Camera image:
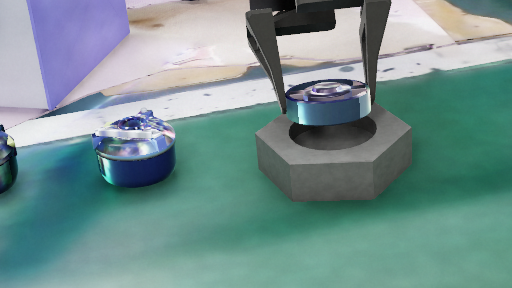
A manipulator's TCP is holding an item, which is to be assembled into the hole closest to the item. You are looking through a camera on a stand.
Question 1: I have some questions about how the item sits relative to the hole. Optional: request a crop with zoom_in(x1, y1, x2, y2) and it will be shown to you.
zoom_in(270, 30, 440, 200)
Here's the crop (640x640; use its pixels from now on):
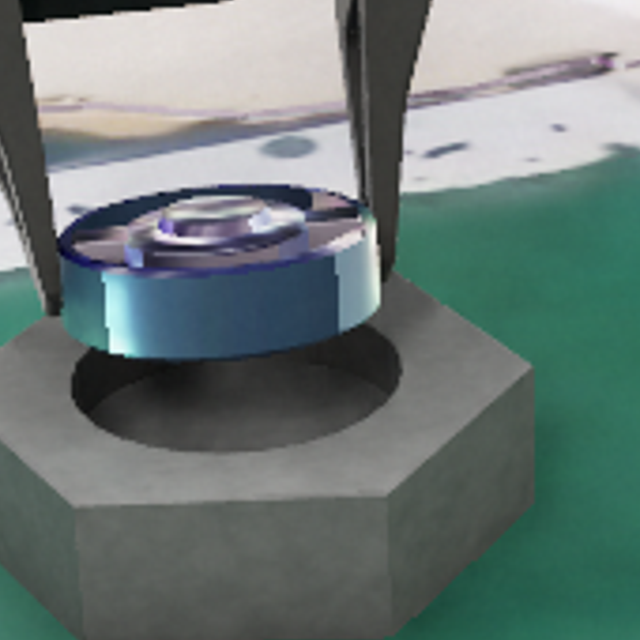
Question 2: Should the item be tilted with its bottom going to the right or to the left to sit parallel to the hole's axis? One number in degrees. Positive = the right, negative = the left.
-0.7
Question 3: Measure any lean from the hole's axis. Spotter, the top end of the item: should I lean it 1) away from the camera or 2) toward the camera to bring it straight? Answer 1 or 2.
2
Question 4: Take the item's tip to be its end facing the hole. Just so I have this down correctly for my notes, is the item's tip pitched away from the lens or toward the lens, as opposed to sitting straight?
Toward
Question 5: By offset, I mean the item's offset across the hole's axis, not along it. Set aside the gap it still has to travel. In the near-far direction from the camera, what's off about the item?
It's too far from the camera.
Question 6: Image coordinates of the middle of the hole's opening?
(235, 374)
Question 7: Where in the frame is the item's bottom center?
(220, 315)
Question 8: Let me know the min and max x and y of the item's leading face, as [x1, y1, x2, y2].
[63, 269, 379, 365]
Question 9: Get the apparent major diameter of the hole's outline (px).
332 px
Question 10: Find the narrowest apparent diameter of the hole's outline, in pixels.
150 px
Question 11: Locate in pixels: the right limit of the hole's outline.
(402, 364)
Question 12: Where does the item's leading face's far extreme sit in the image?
(218, 270)
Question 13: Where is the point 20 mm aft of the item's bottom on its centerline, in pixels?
(213, 222)
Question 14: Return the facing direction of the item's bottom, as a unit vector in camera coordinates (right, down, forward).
[0.10, 0.94, 0.32]
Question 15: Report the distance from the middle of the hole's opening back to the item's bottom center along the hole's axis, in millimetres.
10 mm
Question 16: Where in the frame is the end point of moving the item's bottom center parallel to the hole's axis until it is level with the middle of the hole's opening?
(223, 360)
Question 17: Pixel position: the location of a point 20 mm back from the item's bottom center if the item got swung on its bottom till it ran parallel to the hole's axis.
(215, 227)
